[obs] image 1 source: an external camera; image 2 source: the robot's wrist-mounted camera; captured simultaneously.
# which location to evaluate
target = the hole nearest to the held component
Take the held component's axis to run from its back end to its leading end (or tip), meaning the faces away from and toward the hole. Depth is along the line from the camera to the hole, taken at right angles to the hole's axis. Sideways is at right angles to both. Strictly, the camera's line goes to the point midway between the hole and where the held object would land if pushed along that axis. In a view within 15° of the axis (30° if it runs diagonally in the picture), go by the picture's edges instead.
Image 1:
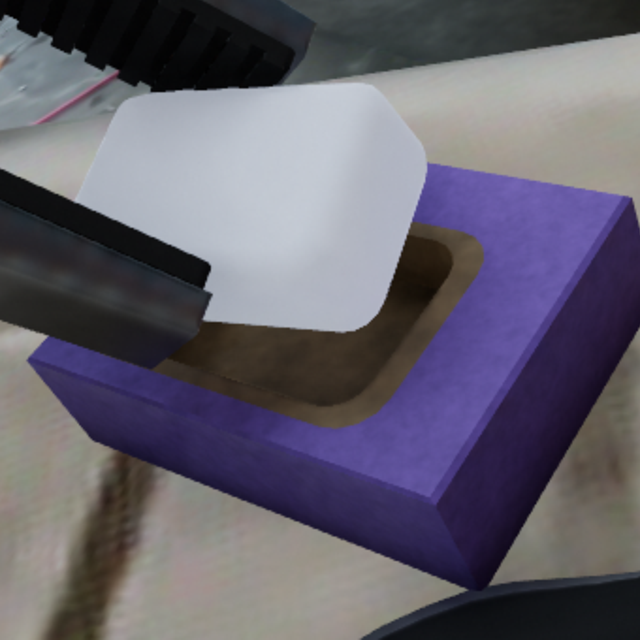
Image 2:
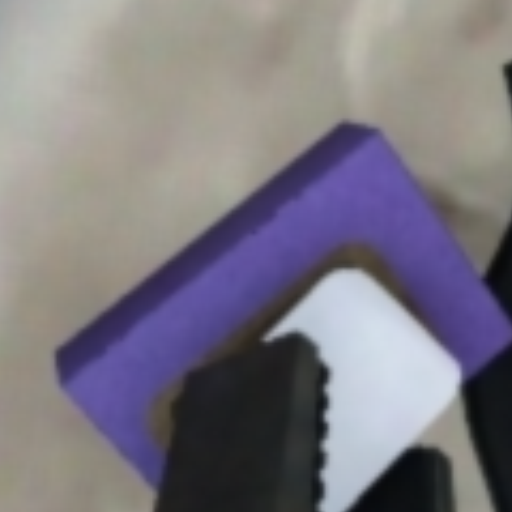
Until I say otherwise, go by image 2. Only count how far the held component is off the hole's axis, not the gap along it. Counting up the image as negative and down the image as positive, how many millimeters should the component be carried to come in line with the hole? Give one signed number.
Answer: +3 mm

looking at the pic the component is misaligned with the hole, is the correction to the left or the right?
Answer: to the right

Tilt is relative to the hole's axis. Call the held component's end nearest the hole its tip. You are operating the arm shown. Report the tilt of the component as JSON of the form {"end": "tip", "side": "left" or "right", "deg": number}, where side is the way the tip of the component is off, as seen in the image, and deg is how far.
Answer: {"end": "tip", "side": "left", "deg": 8}

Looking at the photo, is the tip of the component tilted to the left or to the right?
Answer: To the left.

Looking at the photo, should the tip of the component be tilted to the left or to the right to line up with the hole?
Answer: To the right.

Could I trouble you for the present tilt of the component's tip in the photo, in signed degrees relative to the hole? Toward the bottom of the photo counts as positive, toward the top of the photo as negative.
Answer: -13°

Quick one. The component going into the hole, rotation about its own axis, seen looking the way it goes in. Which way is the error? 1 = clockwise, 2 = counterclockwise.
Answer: 2

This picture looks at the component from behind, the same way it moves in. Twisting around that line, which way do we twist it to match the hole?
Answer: Clockwise.
